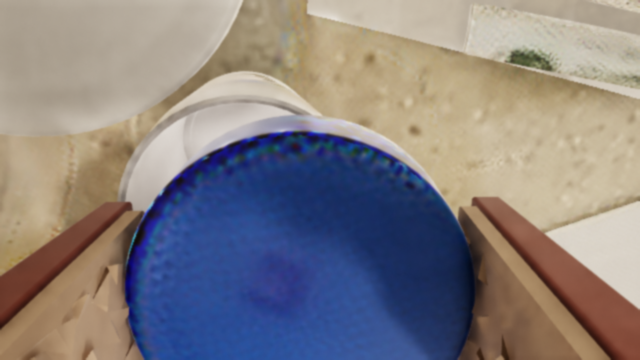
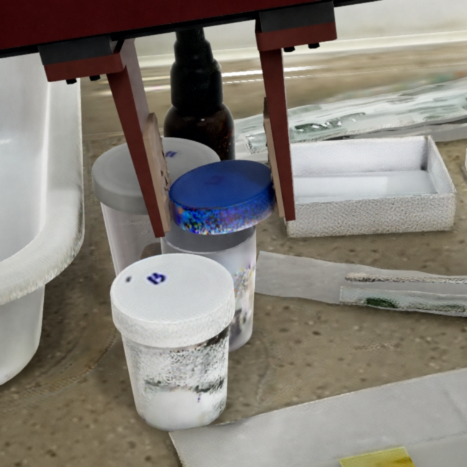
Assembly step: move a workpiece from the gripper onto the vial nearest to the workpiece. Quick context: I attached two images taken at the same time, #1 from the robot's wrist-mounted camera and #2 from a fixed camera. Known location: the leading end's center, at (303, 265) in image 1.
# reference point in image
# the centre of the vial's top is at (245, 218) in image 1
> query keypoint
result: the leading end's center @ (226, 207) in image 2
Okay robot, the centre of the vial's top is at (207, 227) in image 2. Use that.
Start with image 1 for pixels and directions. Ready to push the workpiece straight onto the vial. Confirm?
Not yet. Swing the workpiece's tail end 7° to the right and 2° away from the viewer, pivoting on its leading end. Move the workpiece 7.4 mm to the left and 3.3 mm toward the viewer. Then push it straight on.
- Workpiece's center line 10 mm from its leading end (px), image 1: (300, 304)
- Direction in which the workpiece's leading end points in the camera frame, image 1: [0.00, -0.29, 0.96]
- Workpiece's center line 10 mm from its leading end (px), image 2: (221, 184)
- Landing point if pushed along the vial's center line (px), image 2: (227, 231)
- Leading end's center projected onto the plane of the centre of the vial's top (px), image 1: (296, 233)
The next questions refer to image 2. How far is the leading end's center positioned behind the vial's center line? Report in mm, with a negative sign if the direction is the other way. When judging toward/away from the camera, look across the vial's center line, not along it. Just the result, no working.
-3.4
